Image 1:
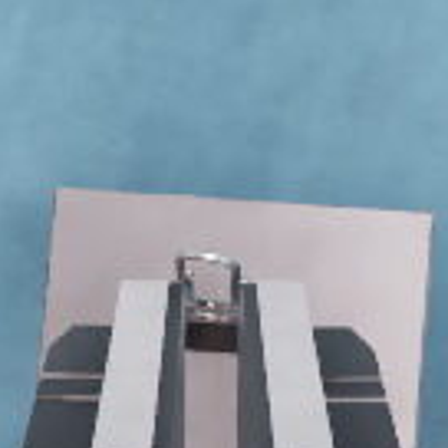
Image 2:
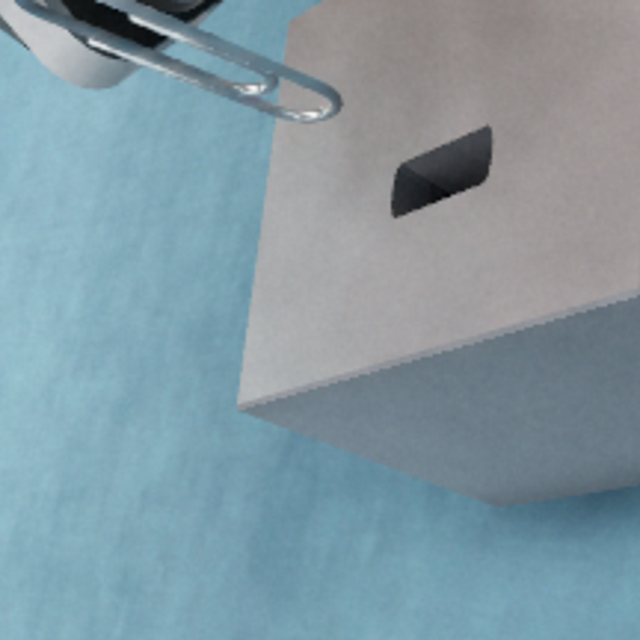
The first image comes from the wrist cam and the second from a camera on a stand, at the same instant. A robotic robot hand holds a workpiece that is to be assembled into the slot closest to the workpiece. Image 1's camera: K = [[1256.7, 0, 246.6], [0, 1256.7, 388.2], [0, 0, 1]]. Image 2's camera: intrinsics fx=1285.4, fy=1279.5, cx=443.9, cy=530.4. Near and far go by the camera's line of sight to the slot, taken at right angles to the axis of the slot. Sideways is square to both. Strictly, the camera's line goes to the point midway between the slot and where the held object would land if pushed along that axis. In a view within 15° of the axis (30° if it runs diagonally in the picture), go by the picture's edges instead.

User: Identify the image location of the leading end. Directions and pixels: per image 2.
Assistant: (333, 114)
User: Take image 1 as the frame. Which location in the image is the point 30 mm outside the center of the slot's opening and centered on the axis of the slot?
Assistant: (191, 299)
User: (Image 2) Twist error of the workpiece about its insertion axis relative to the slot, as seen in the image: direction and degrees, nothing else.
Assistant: clockwise 5.7°
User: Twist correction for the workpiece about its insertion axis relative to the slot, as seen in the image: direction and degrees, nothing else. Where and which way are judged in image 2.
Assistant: counterclockwise 5.7°
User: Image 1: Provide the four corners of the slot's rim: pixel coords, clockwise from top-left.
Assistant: (170, 305), (266, 312), (262, 356), (166, 349)
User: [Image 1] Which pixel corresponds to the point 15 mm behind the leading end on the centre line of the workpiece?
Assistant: (211, 287)
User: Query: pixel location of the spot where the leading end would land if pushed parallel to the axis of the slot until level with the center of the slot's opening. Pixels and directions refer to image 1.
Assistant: (220, 328)
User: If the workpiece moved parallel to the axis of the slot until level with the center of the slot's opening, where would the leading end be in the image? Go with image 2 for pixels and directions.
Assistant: (436, 177)
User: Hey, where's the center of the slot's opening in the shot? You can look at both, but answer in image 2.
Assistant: (440, 173)
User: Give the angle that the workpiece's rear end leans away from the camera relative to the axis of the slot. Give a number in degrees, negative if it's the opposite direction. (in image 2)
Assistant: 0.3
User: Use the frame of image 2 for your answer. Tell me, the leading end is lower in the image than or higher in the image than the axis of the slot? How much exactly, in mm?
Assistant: 1 mm lower
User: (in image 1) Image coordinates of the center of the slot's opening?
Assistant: (216, 330)
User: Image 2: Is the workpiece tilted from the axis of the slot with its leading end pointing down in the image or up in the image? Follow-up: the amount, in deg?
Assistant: 7.7 deg up
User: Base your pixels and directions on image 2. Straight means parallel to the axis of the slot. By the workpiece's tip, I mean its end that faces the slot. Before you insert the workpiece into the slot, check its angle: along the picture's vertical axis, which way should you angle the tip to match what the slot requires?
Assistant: Down
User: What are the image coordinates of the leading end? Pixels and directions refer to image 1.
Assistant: (211, 316)
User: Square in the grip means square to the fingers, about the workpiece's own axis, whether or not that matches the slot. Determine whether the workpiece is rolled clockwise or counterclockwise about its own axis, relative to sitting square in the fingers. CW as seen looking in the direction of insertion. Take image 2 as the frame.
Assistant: clockwise
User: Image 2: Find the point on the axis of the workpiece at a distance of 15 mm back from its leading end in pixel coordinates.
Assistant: (178, 50)
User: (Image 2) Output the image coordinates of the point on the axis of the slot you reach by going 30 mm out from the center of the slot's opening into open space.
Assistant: (168, 5)
